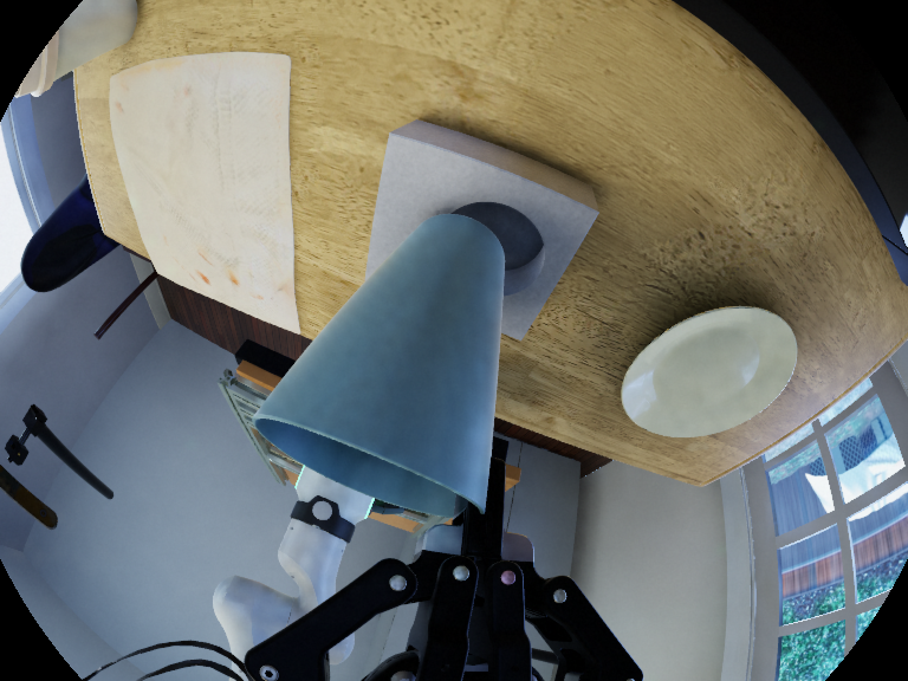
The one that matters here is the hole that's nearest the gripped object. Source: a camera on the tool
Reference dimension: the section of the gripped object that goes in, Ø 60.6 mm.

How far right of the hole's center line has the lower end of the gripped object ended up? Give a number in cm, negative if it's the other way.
-1.61

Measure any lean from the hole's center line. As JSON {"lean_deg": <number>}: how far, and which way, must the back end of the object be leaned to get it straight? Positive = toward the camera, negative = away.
{"lean_deg": 8}
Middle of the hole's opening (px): [489, 252]
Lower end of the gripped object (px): [458, 252]
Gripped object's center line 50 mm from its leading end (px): [429, 318]
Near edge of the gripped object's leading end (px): [471, 216]
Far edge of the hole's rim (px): [472, 292]
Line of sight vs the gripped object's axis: 41°
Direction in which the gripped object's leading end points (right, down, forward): [0.27, -0.77, 0.58]
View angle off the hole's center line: 31°
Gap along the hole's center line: 0.46 cm
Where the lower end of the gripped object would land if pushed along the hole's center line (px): [460, 248]
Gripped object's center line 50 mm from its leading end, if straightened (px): [432, 309]
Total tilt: 8°
